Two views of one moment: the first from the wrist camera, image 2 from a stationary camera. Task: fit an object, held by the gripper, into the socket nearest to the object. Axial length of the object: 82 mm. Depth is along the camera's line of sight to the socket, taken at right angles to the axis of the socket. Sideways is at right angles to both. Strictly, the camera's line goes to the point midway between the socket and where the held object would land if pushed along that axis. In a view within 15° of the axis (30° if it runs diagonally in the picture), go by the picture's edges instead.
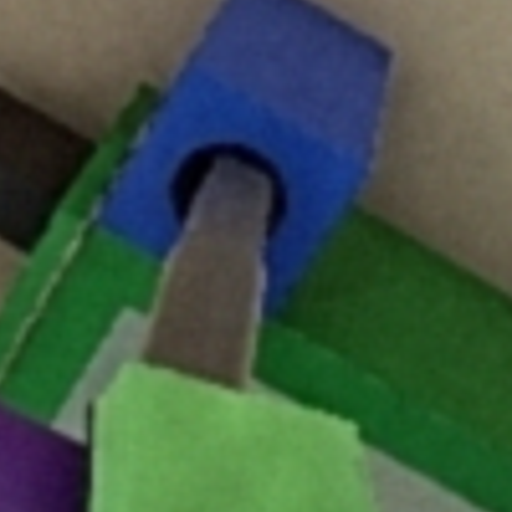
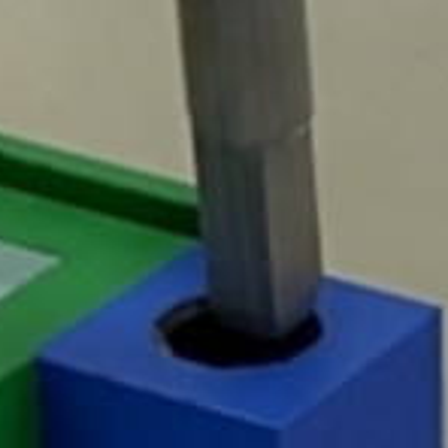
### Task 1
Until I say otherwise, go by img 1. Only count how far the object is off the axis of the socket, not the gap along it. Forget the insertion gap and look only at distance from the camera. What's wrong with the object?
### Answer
Too close to the camera.

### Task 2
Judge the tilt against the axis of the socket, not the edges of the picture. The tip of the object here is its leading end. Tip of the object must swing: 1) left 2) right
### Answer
2
